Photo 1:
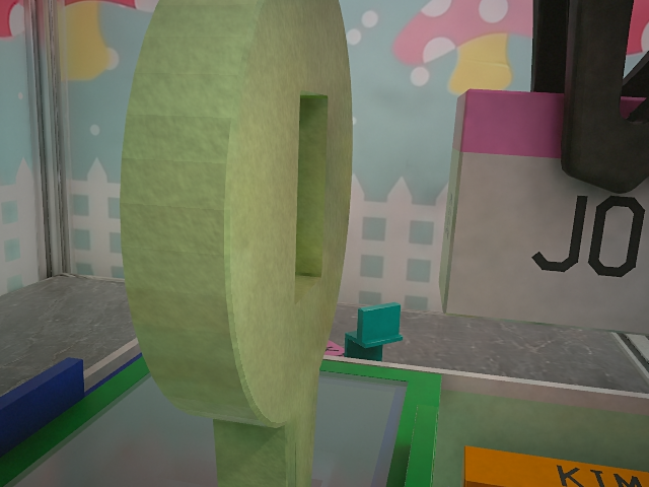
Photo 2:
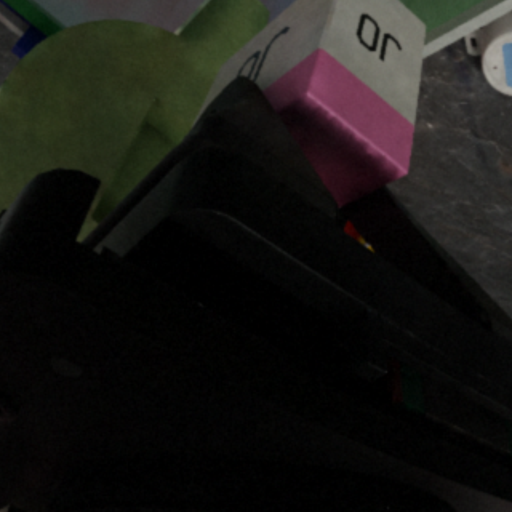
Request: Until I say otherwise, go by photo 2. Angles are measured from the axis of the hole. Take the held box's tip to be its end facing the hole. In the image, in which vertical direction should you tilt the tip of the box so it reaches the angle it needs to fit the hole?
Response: Up
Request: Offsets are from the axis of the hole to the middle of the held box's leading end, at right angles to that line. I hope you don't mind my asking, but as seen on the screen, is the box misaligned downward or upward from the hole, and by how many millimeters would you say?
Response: Downward, 3.5 mm
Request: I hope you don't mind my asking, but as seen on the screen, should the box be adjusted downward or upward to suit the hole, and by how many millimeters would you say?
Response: Upward, 3.5 mm
